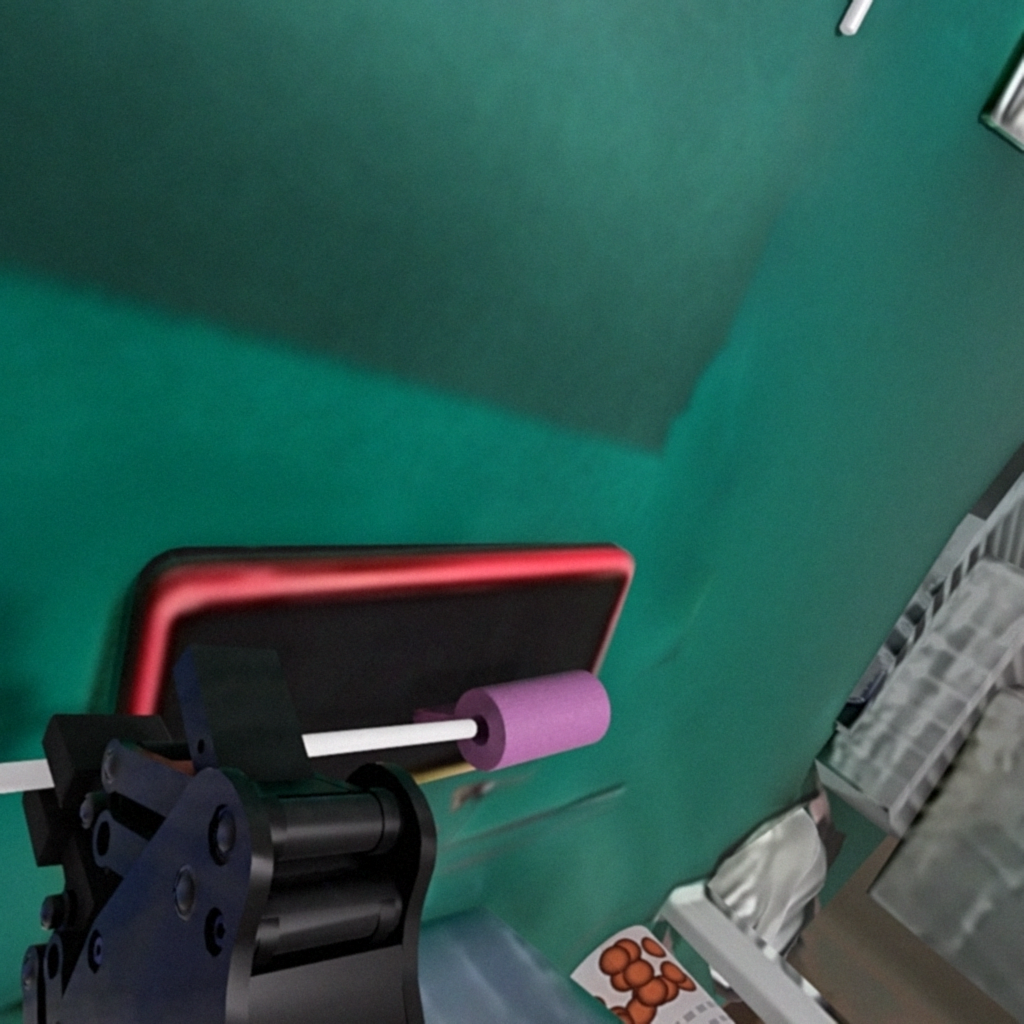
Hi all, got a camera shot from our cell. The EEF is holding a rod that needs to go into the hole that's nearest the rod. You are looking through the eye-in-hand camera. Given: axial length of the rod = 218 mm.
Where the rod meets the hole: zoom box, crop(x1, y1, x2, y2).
crop(370, 670, 500, 800)
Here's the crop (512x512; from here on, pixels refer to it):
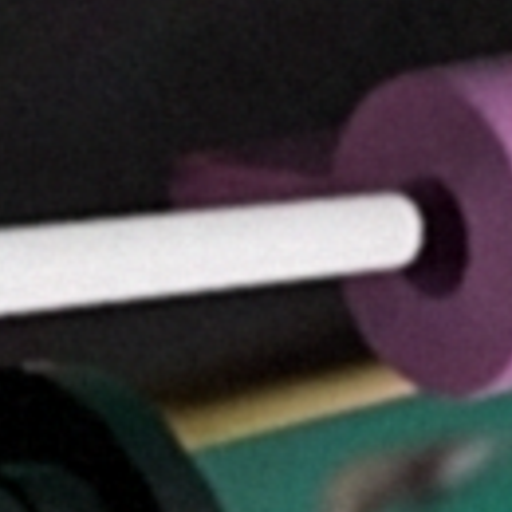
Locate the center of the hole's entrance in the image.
(429, 236)
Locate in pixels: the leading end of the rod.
(400, 229)
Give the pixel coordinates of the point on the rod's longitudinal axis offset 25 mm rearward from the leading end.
(135, 257)
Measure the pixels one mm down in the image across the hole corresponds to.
15.0
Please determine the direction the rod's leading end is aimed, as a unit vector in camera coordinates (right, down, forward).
[0.63, 0.12, 0.77]
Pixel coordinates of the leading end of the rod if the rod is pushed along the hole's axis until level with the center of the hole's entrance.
(424, 223)
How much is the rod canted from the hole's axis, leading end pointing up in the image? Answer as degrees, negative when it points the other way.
-4
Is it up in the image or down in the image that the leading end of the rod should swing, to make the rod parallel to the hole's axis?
up
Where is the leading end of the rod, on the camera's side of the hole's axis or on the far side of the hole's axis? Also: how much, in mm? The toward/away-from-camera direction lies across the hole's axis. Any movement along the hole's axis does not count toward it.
0 mm
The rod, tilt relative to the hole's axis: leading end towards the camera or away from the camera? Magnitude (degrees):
away, 10°
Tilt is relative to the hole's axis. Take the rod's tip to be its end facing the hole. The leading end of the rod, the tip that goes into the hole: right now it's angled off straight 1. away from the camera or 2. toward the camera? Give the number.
1
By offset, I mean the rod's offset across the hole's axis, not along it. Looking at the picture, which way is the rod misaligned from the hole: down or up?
Up
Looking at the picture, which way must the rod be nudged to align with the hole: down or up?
Down
